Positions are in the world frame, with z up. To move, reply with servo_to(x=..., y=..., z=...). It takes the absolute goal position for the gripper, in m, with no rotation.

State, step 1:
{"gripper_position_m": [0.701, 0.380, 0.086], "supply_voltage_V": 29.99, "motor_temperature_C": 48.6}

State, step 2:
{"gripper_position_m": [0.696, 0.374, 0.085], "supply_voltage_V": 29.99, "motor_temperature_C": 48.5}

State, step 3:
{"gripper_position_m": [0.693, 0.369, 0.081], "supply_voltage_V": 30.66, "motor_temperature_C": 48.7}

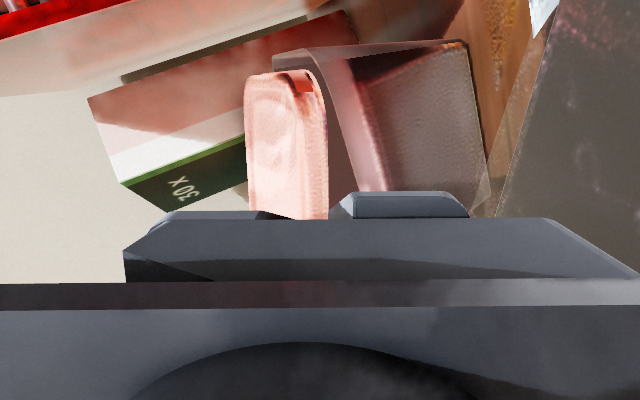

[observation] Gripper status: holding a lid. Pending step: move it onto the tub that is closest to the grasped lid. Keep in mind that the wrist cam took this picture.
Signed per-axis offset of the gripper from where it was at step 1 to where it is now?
[-0.008, -0.011, -0.005]

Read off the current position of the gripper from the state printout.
[0.693, 0.369, 0.081]
